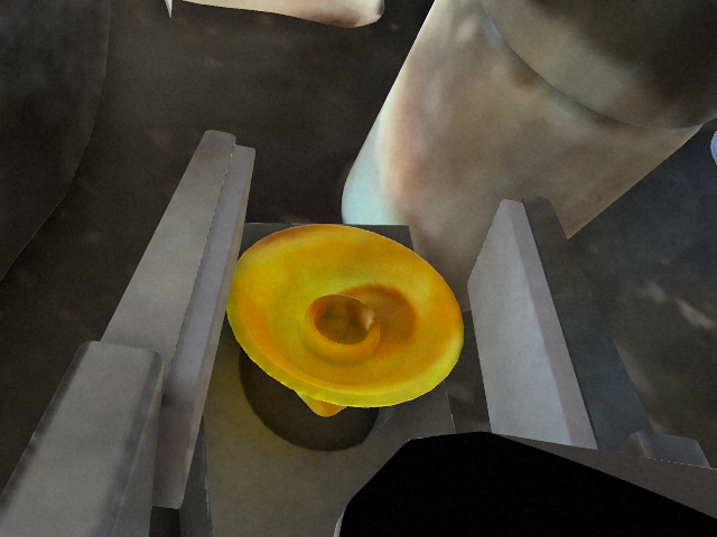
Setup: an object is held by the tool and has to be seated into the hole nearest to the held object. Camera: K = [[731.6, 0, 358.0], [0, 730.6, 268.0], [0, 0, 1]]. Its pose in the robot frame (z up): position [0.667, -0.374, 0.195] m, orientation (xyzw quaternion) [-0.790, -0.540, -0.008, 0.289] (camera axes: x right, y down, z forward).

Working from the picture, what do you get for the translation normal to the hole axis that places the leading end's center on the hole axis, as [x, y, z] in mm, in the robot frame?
[-2.1, 1.5, 0.0]
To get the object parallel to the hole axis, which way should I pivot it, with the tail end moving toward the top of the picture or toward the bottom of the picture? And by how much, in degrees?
down, 18°
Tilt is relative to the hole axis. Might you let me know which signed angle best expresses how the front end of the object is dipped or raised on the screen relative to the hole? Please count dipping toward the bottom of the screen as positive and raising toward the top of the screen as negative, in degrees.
+18°
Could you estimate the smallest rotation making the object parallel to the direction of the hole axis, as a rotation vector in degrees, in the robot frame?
[3, 19, 0]
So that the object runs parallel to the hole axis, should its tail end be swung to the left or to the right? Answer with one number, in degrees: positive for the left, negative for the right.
-5
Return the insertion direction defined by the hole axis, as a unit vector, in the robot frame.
[0.00, 0.00, -1.00]
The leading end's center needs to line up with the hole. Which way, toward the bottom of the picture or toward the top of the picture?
up
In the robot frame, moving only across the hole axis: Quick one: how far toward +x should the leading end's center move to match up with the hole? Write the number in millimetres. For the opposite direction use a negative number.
-2.1
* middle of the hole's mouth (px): [322, 367]
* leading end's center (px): [327, 371]
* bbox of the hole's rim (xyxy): [238, 291, 400, 451]
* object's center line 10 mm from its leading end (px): [339, 333]
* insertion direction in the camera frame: [-0.32, 0.45, 0.83]
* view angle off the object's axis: 40°
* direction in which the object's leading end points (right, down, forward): [-0.22, 0.71, 0.67]
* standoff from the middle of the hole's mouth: 4.7 mm
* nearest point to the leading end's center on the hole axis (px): [329, 357]
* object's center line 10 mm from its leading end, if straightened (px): [345, 350]
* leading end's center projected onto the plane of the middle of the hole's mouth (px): [319, 380]
